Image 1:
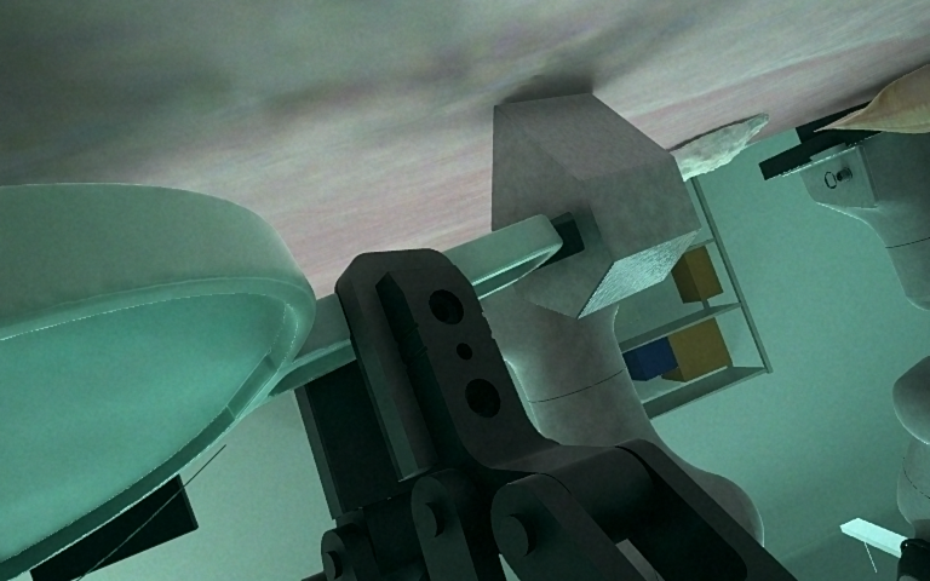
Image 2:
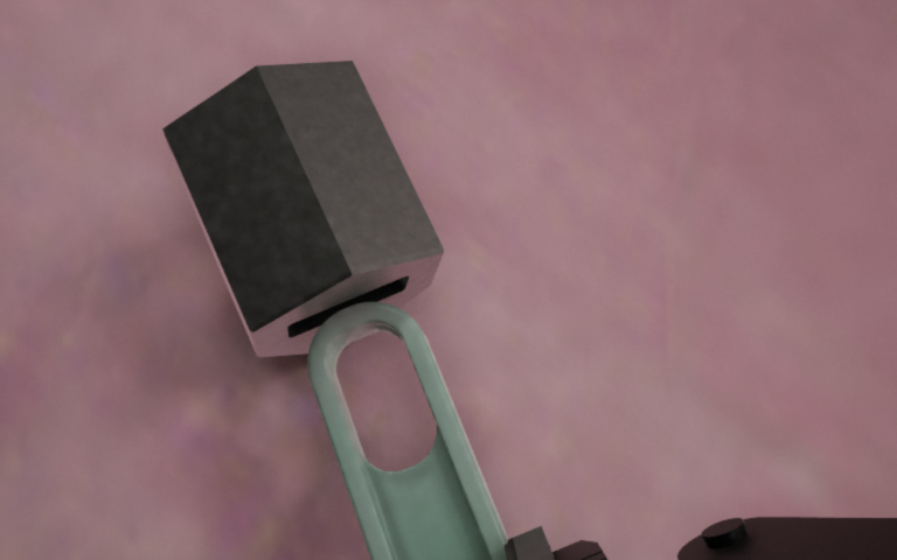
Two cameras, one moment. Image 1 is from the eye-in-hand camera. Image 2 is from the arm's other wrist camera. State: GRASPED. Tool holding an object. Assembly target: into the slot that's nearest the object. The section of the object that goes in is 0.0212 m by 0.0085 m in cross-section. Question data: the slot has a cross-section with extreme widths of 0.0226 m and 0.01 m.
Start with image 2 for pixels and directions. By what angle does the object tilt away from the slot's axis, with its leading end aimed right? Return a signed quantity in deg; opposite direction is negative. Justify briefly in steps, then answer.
Leading end at (351, 311)
30 mm back along its center line: (412, 473)
If it were straight, that would be at (423, 469)
The difference has a component of 11.8 px left
At about 6.0 px/mm, that's 11.8 / 6.0 = 2.0 mm
Its tail end leans asin(2.0 / 30) = 4° that way, so its leading end points right
Final answer: +4
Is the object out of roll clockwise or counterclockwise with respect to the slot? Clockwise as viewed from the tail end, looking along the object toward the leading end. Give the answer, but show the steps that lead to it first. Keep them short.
Across its leading end, its midline runs from (321, 324) to (381, 298)
Matched to the slot, that would run from (320, 322) to (382, 301)
So it's rolled about 13° counterclockwise
Final answer: counterclockwise
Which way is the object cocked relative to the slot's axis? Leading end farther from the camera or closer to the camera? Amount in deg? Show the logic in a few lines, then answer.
If it were straight, the object would be seen about 78° from end-on
It's seen about 73° from end-on
Its tail end leans 78 - 73 = 5° closer to the camera, so its leading end points farther from the camera
Final answer: 5 degrees farther
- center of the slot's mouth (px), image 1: (546, 244)
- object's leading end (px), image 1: (542, 242)
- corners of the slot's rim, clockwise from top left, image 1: (511, 239), (570, 210), (586, 249), (524, 274)
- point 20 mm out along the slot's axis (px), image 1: (488, 263)
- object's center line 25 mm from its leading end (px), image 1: (476, 271)
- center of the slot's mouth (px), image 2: (348, 307)
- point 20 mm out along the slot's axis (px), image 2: (396, 411)
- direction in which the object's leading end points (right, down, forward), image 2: [-0.36, -0.89, 0.28]
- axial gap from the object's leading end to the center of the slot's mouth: 0.8 mm
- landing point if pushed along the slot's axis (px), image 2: (349, 307)
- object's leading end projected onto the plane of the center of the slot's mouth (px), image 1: (544, 241)
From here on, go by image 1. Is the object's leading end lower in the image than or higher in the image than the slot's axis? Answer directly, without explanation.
higher
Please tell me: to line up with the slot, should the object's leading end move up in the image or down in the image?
down
